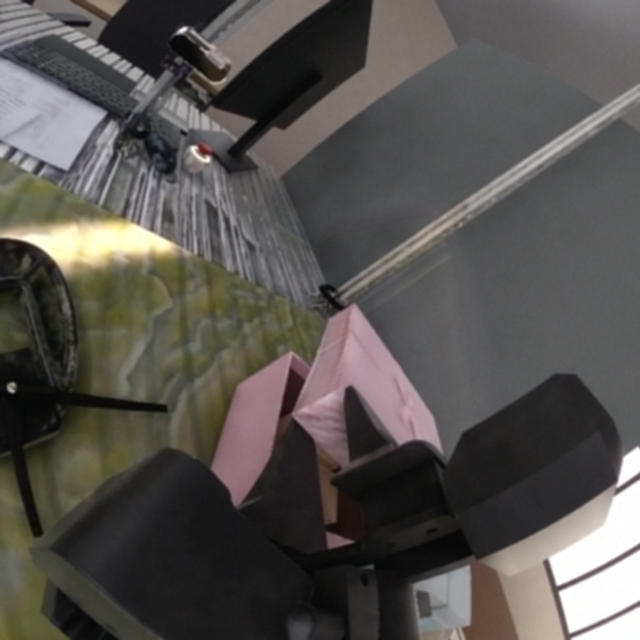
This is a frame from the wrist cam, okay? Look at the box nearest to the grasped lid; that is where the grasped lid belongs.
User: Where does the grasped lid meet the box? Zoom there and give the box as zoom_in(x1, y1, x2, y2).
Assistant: zoom_in(110, 260, 490, 640)
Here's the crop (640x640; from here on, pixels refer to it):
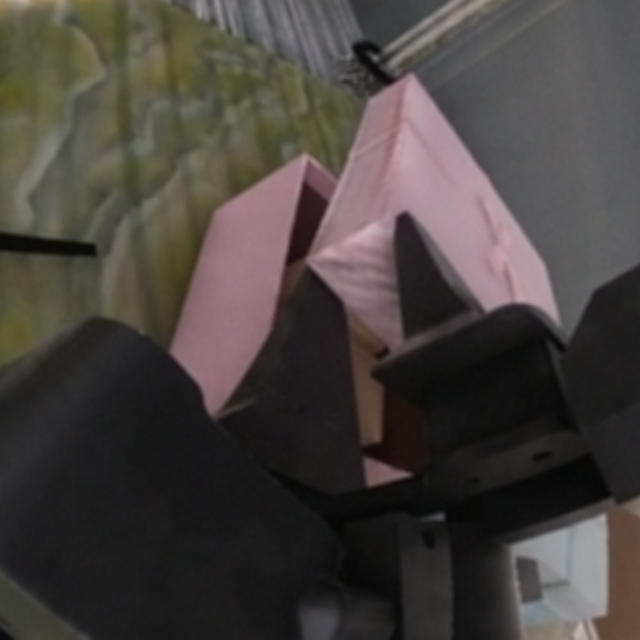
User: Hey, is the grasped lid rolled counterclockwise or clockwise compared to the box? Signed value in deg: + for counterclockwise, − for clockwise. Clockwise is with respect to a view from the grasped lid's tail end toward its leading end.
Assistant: -14
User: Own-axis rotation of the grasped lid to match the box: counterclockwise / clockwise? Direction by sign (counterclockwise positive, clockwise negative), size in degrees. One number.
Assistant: 14
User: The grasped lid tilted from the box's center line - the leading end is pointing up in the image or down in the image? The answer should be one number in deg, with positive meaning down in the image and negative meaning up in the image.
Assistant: 1
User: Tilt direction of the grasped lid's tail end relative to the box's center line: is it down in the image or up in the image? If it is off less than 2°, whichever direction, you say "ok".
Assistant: ok
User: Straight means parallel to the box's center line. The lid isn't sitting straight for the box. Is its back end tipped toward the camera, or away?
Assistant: Away
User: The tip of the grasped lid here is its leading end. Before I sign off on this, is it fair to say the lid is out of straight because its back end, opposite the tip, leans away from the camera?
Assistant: Yes
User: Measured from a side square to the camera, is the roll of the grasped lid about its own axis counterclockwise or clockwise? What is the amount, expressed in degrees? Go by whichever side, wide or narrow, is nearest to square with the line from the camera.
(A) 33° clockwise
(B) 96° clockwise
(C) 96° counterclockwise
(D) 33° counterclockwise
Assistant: D
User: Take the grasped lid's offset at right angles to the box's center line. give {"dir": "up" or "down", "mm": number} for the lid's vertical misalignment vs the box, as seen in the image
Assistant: {"dir": "up", "mm": 11.8}
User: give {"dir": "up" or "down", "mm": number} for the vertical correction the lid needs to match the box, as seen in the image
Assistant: {"dir": "down", "mm": 11.8}
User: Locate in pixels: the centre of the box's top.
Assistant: [388, 330]
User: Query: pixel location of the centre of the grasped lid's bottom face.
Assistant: [444, 279]
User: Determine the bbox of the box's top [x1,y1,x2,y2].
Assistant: [251, 149, 474, 501]
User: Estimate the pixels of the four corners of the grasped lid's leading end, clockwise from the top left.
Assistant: [368, 98], [506, 285], [532, 491], [304, 260]
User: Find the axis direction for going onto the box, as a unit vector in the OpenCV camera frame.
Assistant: [-0.76, 0.53, 0.38]
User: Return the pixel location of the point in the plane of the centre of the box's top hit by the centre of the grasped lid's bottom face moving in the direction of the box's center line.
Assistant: [378, 310]
